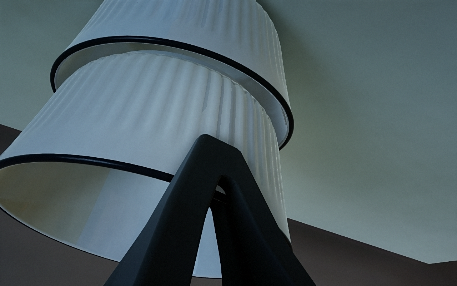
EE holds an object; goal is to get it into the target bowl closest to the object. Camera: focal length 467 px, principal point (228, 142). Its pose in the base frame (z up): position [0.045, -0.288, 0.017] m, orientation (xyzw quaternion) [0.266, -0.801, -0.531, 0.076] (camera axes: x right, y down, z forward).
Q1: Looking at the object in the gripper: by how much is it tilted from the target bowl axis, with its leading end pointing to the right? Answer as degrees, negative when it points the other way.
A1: +2

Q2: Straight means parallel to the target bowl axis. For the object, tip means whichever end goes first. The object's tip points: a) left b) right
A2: b

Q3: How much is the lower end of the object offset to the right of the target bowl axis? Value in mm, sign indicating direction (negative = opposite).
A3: +0.6

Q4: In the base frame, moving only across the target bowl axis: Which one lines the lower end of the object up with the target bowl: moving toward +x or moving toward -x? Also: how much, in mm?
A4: -x, 5.0 mm

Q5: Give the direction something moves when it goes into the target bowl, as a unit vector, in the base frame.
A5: [0.00, 0.00, -1.00]

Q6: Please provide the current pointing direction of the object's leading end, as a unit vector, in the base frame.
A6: [-0.06, 0.05, -1.00]

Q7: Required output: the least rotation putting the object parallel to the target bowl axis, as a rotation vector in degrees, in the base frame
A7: [-3, -3, 0]

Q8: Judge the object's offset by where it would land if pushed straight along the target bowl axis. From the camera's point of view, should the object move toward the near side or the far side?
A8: Toward the far side.

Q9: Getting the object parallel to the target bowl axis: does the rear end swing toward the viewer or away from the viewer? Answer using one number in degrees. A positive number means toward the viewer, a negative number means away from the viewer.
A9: -4

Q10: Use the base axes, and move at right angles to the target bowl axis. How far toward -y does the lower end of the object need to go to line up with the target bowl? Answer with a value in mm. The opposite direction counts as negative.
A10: -16.8
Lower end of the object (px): (176, 106)
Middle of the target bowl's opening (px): (172, 116)
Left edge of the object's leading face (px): (94, 82)
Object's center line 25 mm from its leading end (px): (162, 156)
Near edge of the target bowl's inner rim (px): (188, 51)
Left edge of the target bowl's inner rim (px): (56, 88)
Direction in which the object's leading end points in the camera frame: [0.18, -0.85, 0.49]
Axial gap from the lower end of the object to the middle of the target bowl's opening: 3.4 mm
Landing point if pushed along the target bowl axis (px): (178, 99)
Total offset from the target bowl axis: 17.6 mm
